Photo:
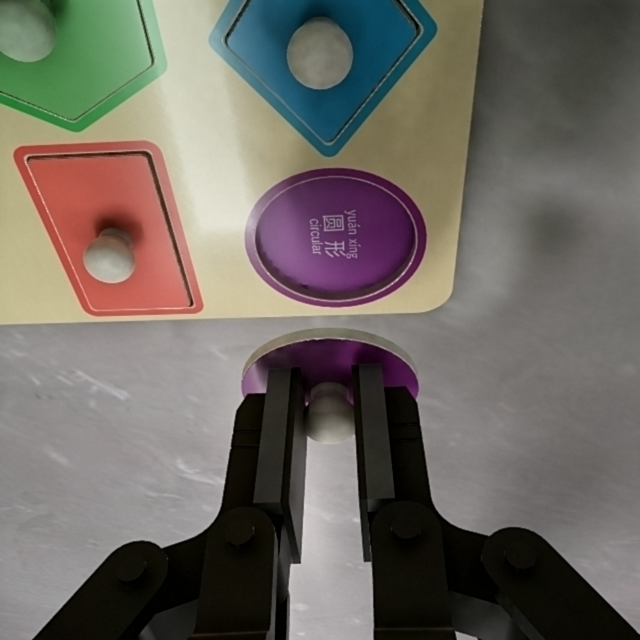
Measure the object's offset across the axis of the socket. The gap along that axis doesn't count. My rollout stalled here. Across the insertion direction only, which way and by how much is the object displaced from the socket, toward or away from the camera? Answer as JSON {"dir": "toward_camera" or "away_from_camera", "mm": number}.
{"dir": "away_from_camera", "mm": 9.9}

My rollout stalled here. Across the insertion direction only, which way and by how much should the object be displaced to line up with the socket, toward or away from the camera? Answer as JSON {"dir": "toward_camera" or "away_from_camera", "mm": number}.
{"dir": "toward_camera", "mm": 9.9}

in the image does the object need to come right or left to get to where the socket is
right

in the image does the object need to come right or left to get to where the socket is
right

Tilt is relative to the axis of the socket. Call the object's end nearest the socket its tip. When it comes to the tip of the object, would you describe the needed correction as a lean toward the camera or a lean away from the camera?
Away

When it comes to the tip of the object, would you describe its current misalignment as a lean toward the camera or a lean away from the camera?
Toward

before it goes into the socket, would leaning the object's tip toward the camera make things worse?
yes
